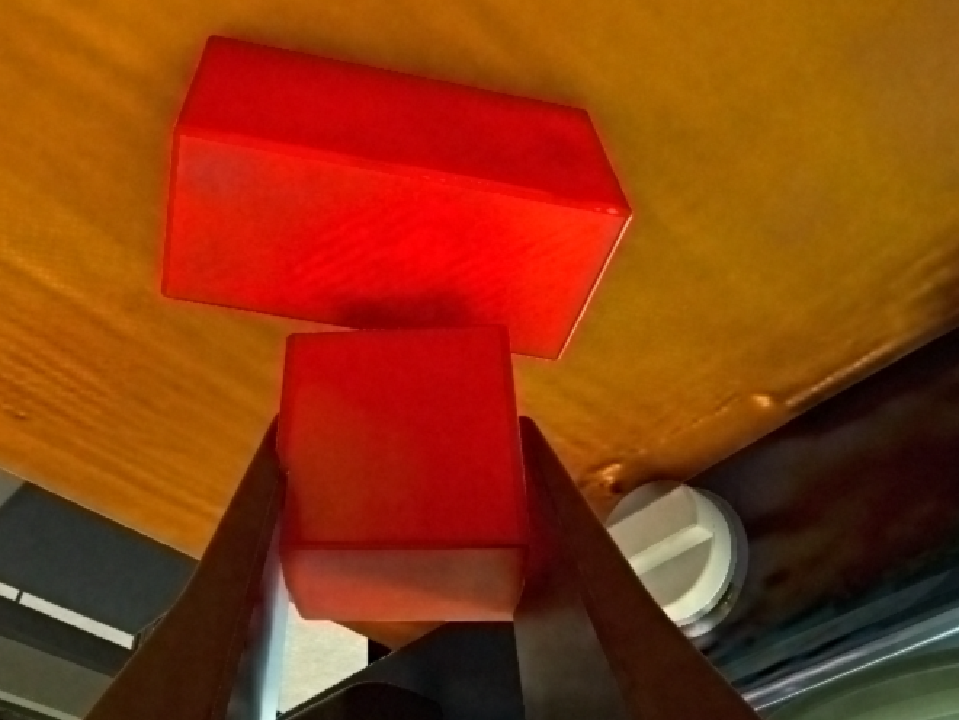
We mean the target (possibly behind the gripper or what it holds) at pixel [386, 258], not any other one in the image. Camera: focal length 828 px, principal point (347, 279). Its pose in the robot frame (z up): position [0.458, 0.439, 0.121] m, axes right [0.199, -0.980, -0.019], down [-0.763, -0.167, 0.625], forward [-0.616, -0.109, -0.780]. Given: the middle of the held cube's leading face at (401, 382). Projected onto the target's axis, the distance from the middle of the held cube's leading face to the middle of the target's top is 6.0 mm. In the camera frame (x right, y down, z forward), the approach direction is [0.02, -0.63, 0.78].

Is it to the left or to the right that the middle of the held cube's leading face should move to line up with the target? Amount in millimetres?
1.5 mm left

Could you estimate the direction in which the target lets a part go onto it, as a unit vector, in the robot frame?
[0.00, 0.00, -1.00]

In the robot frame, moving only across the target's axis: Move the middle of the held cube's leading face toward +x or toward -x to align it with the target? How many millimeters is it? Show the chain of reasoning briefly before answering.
Move to the right ≈ -1.5 mm, along [0.26, -0.97, 0.00]
Move away from the viewer ≈ -18.2 mm, along [-0.97, -0.26, 0.00]
x: -1.5 × 0.26 + -18.2 × -0.97 = 17.3 mm
Final answer: 17.3 mm +x

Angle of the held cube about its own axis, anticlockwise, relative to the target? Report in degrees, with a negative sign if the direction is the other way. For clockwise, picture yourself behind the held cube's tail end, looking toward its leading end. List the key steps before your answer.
Across its leading end, its midline runs from (300, 385) to (505, 379)
Matched to the target, that would run from (300, 369) to (499, 394)
So it's rolled about 17° anticlockwise
Final answer: +17

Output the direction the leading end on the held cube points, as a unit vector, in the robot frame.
[0.24, 0.04, -0.97]

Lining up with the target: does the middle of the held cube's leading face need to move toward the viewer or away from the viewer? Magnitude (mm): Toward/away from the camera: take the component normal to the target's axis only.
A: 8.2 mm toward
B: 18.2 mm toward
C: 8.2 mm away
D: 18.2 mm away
B

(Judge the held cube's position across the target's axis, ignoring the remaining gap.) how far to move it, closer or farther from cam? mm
closer, 18.2 mm

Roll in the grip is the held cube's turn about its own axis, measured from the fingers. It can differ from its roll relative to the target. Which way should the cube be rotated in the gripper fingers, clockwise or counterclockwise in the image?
Clockwise

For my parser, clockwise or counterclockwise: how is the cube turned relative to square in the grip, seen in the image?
counterclockwise

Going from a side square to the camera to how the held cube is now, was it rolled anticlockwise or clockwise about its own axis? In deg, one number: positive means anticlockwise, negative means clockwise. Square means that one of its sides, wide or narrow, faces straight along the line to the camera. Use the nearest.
+3

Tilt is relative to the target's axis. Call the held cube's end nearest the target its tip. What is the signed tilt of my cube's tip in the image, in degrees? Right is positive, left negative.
2°

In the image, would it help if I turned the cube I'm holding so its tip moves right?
No

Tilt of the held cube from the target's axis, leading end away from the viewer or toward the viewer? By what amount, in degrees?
14 degrees toward
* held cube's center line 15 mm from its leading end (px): (402, 479)
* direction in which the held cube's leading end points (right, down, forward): [0.03, -0.79, 0.61]
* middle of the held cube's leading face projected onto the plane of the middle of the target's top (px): (400, 353)
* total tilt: 14 degrees
